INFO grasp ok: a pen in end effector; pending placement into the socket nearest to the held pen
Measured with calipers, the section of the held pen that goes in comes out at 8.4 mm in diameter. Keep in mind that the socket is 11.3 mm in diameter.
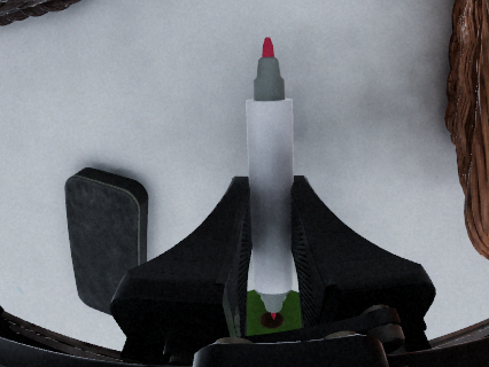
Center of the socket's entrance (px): (271, 319)
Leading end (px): (273, 319)
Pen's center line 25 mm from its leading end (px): (273, 279)
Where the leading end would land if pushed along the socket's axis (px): (273, 325)
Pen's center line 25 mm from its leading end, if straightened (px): (274, 281)
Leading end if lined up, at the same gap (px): (271, 313)
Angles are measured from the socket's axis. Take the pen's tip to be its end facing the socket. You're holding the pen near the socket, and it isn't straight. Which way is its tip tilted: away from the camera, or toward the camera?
toward
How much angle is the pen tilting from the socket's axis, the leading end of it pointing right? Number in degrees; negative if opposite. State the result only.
+1
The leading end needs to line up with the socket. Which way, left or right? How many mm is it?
0.9 mm left
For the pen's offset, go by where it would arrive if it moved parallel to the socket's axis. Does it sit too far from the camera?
No.
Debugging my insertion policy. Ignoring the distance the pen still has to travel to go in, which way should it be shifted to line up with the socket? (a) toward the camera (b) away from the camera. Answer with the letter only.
b
